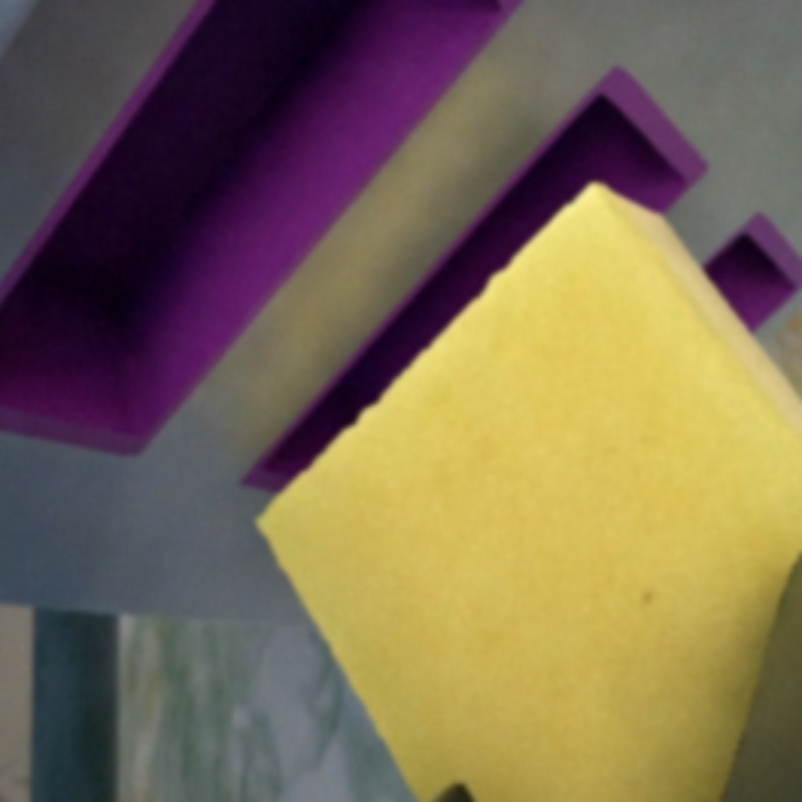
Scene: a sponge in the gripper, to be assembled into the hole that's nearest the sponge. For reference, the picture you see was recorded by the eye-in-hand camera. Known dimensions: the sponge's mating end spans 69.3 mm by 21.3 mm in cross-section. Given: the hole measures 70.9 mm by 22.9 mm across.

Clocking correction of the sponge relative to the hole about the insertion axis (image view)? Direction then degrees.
CW 4 deg
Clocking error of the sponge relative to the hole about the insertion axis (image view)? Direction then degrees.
CCW 4 deg
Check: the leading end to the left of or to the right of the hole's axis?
left
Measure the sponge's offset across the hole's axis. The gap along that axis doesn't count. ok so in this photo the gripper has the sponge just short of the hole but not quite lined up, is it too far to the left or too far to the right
too far to the left
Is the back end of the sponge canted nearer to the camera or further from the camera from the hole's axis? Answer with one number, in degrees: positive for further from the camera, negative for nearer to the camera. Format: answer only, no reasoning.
20
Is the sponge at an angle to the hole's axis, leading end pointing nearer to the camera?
yes
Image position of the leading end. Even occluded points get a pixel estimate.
(449, 367)
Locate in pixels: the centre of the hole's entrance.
(471, 324)
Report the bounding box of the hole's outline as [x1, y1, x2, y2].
[255, 90, 691, 497]
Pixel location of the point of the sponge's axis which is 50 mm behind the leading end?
(657, 681)
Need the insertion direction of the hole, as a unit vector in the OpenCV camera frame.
[-0.45, -0.71, 0.54]
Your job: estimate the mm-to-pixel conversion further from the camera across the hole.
4.8
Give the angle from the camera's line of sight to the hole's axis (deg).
47°
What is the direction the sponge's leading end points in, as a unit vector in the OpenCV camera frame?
[-0.56, -0.80, 0.22]
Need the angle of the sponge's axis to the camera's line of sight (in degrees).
69°
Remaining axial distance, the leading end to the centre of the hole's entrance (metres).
0.0055 m
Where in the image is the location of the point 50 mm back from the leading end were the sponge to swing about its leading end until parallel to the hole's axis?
(614, 684)
